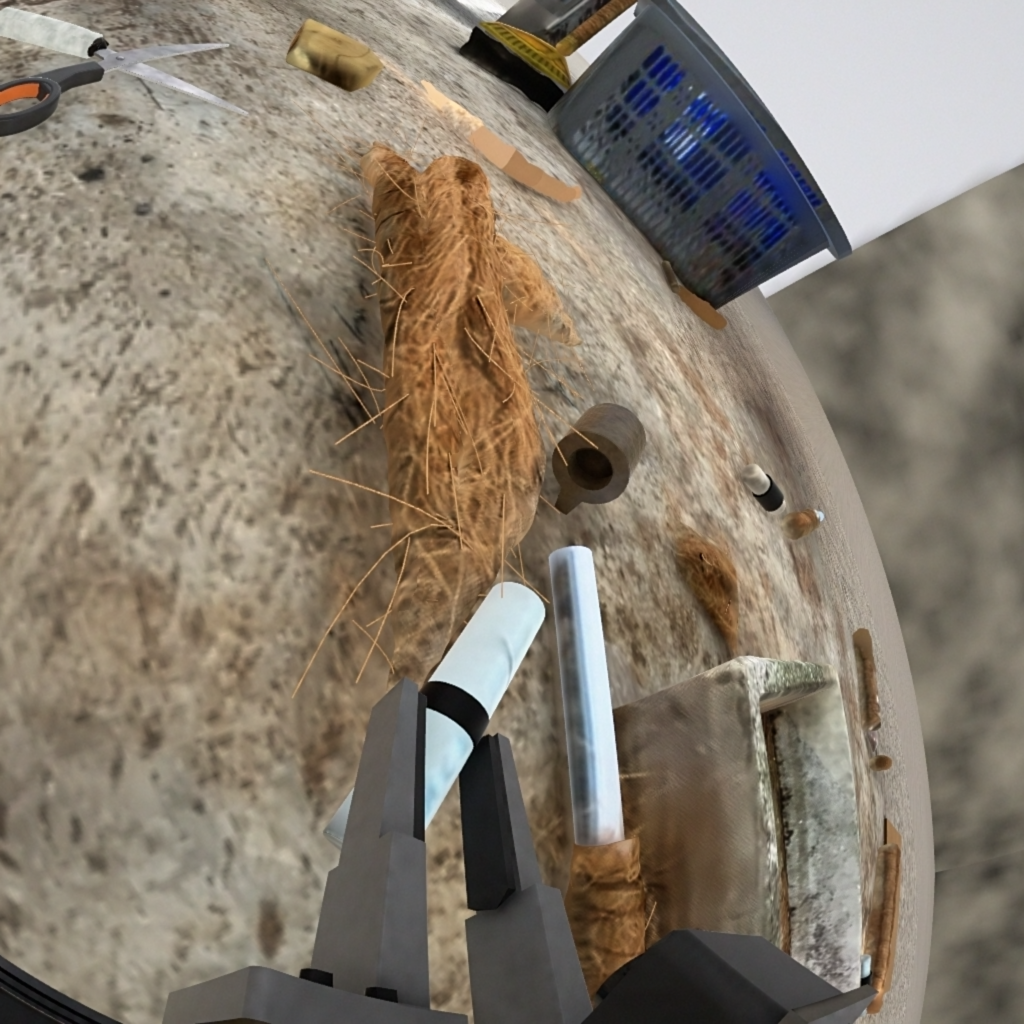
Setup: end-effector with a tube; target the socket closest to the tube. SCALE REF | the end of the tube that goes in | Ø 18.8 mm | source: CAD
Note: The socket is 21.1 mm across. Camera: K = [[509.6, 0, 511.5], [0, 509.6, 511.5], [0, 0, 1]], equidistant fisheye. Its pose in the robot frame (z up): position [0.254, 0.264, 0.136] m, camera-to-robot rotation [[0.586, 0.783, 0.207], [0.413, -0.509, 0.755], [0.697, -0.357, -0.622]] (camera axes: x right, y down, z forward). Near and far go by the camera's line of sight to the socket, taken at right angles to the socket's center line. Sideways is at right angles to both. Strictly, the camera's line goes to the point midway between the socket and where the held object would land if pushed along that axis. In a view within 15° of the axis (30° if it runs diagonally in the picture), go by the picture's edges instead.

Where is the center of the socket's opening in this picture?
(589, 469)
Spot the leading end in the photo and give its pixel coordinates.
(517, 605)
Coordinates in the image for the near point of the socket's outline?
(600, 451)
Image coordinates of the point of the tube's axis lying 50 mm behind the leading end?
(440, 728)
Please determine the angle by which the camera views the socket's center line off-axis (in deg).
32°
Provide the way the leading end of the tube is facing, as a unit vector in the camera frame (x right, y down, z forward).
[0.39, -0.51, 0.77]
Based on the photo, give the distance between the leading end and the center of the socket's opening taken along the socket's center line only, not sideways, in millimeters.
86.5 mm
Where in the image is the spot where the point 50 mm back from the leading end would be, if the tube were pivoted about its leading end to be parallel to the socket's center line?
(436, 727)
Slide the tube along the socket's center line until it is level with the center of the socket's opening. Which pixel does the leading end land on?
(596, 478)
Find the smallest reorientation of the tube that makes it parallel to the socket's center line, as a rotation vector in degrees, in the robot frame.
[1, 0, -1]
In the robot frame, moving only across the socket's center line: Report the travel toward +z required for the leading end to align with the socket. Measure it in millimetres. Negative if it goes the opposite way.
-0.3
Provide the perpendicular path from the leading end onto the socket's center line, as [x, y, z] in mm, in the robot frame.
[-5.1, 0.0, -0.3]
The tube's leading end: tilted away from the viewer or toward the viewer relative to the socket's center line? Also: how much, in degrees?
away, 1°
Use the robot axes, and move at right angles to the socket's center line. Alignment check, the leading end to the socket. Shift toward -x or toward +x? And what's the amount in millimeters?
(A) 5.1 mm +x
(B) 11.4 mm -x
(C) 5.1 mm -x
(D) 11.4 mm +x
C
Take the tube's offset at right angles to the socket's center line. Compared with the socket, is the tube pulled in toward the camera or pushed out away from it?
Pushed out
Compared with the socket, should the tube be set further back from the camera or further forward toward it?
Further forward
